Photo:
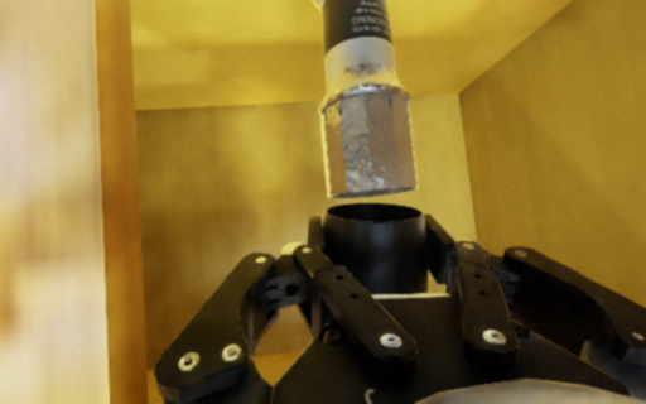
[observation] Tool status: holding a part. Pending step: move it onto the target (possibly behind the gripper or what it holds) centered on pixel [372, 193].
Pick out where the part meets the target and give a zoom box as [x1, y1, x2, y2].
[250, 140, 460, 350]
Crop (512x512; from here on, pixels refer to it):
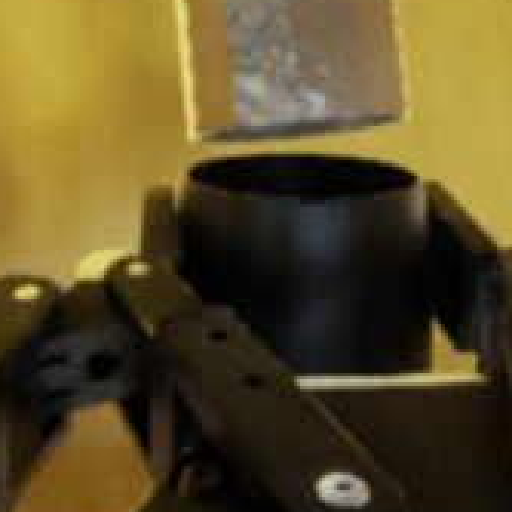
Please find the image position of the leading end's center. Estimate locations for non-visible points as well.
(299, 171)
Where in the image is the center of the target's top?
(297, 130)
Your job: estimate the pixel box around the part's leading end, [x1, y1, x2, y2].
[180, 151, 424, 200]
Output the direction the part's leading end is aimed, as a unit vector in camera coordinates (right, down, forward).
[-0.01, -0.98, -0.17]
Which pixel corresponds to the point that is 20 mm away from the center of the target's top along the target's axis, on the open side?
(306, 218)
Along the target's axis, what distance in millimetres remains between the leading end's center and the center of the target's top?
9.7 mm
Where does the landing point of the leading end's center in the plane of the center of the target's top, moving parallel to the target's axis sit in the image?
(294, 127)
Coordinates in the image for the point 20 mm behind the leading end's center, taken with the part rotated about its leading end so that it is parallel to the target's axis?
(308, 265)
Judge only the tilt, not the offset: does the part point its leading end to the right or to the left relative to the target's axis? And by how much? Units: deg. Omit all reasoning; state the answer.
7° right
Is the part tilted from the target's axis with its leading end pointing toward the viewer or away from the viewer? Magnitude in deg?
13° toward
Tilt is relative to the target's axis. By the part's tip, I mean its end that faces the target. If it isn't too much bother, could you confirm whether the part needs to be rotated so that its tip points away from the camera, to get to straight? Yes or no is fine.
Yes
